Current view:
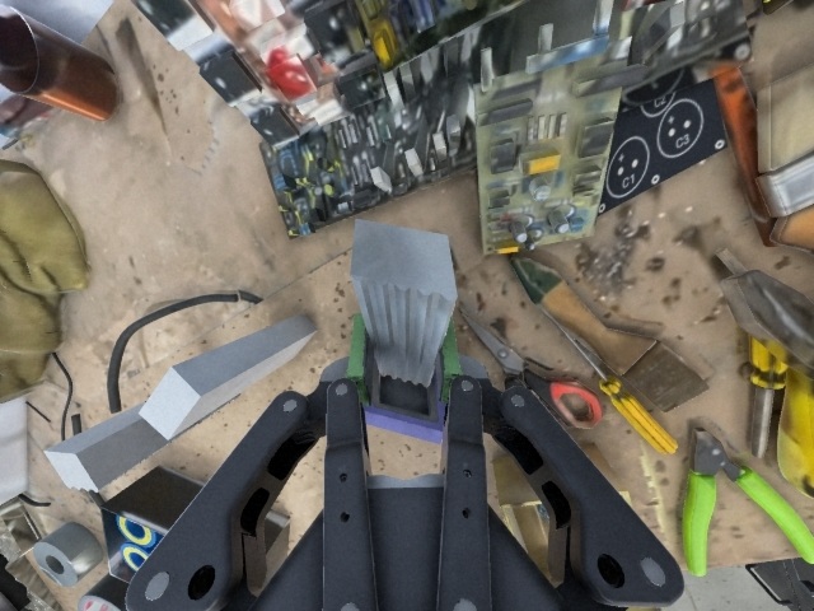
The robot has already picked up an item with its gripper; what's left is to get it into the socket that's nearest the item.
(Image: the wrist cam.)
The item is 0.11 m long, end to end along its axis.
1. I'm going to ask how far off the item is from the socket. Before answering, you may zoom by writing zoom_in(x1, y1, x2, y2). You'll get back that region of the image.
zoom_in(230, 160, 560, 490)
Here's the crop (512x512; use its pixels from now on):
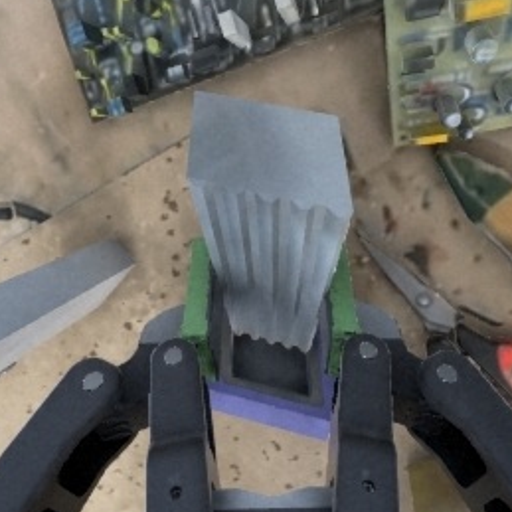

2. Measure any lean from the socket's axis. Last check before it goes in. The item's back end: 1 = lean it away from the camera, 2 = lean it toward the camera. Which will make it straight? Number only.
1

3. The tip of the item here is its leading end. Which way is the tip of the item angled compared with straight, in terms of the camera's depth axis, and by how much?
Away from the camera, 14°

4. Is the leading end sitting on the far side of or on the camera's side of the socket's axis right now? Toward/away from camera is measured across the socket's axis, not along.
far side

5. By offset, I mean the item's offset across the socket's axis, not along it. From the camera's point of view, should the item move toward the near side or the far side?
Toward the near side.

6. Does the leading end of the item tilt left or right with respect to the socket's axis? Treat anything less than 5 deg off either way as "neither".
neither

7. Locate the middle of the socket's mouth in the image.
[269, 353]

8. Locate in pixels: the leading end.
[269, 312]

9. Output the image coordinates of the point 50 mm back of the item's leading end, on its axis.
[268, 265]

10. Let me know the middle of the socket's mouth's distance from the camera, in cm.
18.6 cm

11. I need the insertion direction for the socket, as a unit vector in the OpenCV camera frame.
[-0.02, 0.71, 0.71]

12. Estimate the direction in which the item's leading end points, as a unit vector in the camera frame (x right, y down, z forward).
[0.00, 0.51, 0.86]

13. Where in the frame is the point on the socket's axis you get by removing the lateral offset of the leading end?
[269, 344]

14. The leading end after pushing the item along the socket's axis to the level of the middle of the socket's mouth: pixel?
[269, 321]
